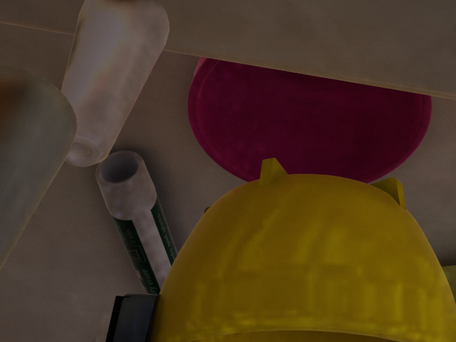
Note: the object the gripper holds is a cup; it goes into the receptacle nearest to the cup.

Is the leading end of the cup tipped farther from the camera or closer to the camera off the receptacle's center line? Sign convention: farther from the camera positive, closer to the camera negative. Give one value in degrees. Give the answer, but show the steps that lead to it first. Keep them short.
If it were straight, the cup would be seen about 53° from end-on
It's seen about 63° from end-on
Its tail end leans 63 - 53 = 10° farther from the camera, so its leading end points closer to the camera
Answer: -10
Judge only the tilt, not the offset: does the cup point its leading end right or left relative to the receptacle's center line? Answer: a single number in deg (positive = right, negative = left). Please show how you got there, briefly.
Leading end at (310, 208)
20 mm back along its center line: (307, 301)
If it were straight, that would be at (310, 293)
The difference has a component of 2.8 px left
At about 5.18 px/mm, that's 2.8 / 5.18 = 0.5 mm
Its tail end leans asin(0.5 / 20) = 1° that way, so its leading end points right
Answer: +1
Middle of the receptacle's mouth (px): (310, 119)
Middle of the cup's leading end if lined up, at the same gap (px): (309, 209)
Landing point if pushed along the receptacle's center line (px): (310, 118)
